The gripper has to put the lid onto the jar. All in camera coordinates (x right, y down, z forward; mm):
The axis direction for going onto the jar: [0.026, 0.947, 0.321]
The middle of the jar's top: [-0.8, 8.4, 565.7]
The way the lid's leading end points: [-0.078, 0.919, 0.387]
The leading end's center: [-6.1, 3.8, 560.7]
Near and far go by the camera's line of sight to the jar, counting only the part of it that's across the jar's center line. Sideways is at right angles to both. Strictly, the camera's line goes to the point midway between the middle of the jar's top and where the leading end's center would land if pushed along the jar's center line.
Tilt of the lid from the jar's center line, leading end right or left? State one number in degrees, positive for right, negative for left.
-6

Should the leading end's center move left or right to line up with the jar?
right

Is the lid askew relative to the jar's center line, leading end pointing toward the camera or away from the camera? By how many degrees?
away, 4°

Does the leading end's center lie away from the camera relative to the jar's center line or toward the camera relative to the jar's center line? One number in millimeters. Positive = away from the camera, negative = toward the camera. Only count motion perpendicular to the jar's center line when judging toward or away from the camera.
-3.2
